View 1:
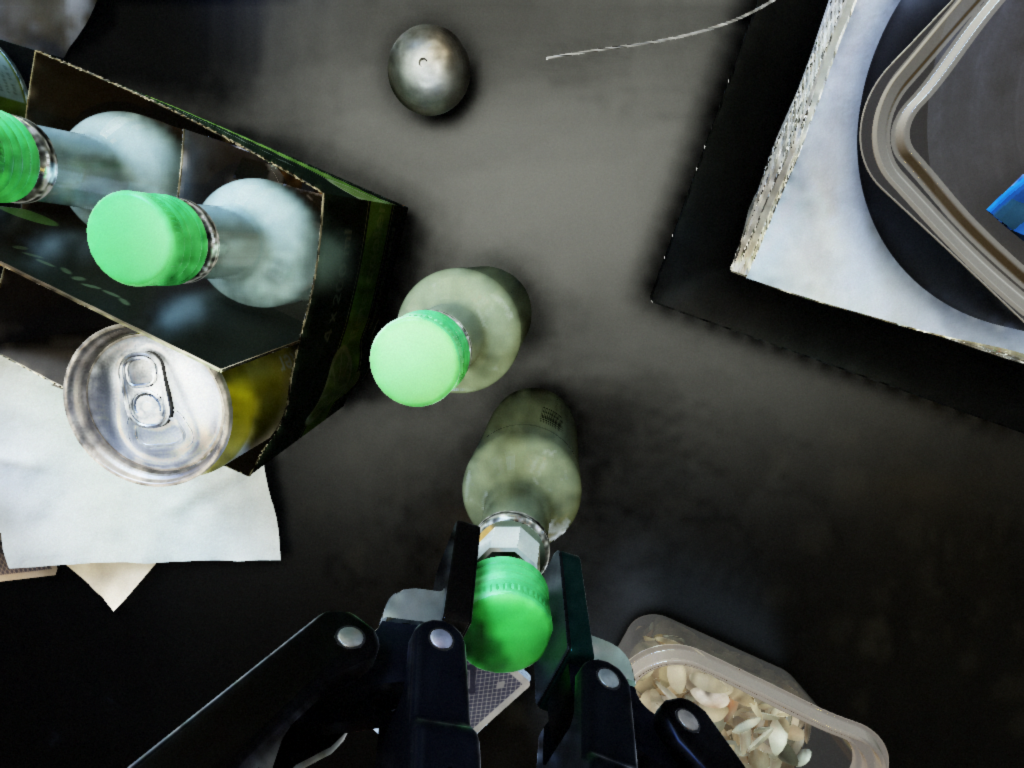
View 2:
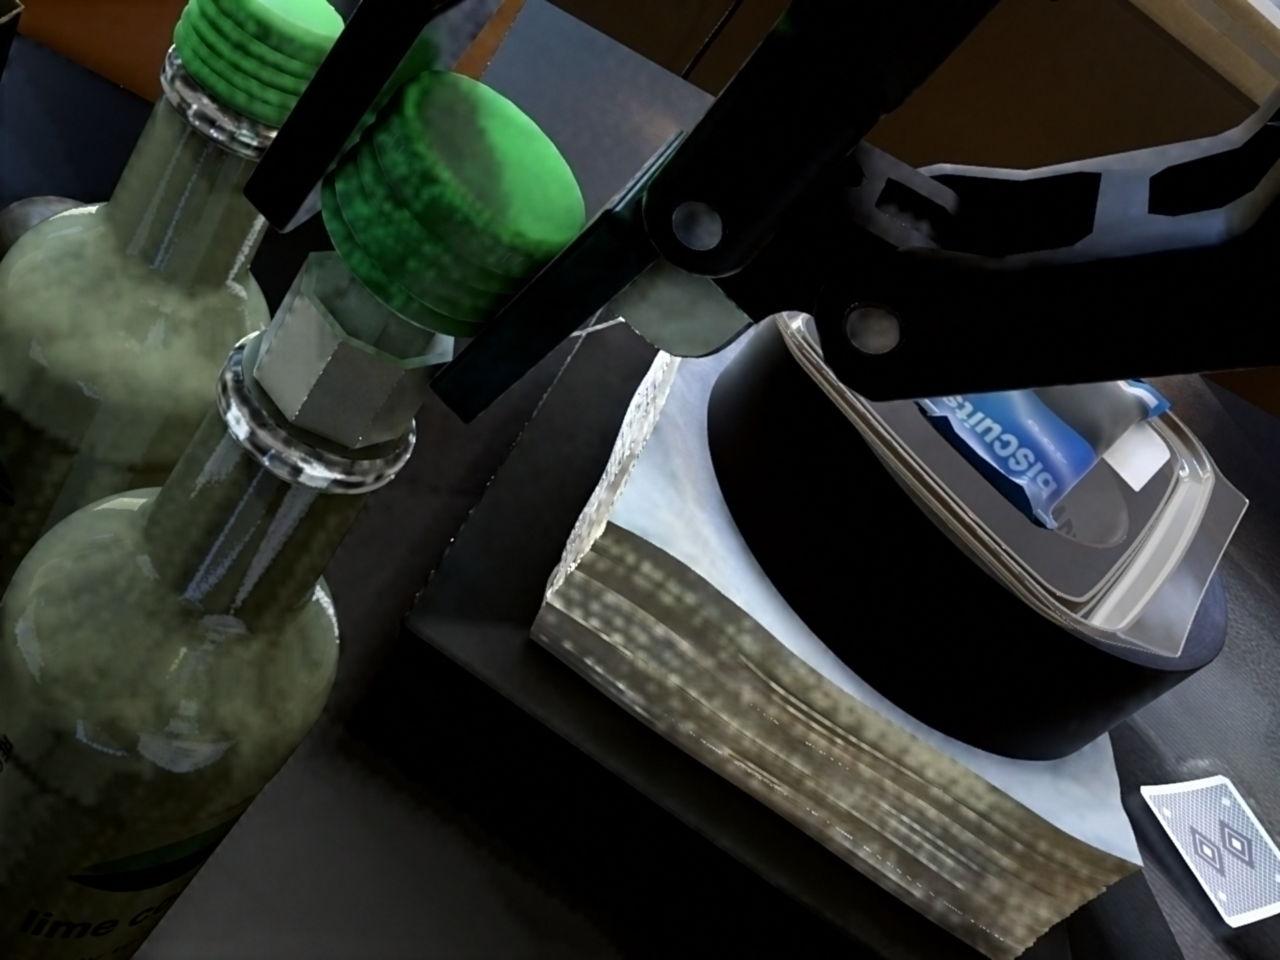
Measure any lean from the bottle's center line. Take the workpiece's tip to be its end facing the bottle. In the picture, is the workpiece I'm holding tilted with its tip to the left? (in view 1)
Yes
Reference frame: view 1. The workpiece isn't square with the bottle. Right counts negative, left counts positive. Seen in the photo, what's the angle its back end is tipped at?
-9°
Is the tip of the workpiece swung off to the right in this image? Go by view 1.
No.
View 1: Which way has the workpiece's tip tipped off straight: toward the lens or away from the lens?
Toward the lens, by 4°.
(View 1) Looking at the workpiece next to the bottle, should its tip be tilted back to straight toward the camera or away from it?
Its tip should be tilted back away from the camera.
